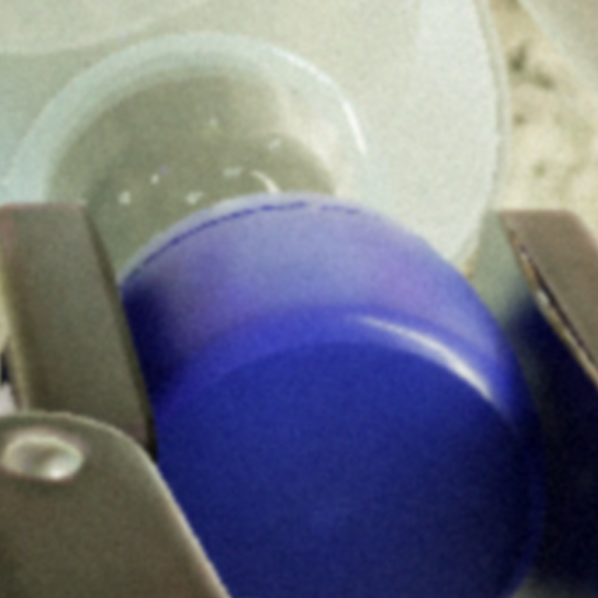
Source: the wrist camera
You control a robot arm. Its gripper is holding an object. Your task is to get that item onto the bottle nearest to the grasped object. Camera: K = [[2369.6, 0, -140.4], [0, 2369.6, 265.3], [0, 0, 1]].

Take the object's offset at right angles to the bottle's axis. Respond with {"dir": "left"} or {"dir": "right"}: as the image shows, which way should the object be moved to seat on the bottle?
{"dir": "left"}

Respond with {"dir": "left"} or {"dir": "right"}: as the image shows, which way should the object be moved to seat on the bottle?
{"dir": "left"}

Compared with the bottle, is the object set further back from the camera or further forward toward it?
Further forward

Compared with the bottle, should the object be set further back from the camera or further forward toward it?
Further back

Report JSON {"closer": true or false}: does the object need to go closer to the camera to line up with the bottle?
{"closer": false}
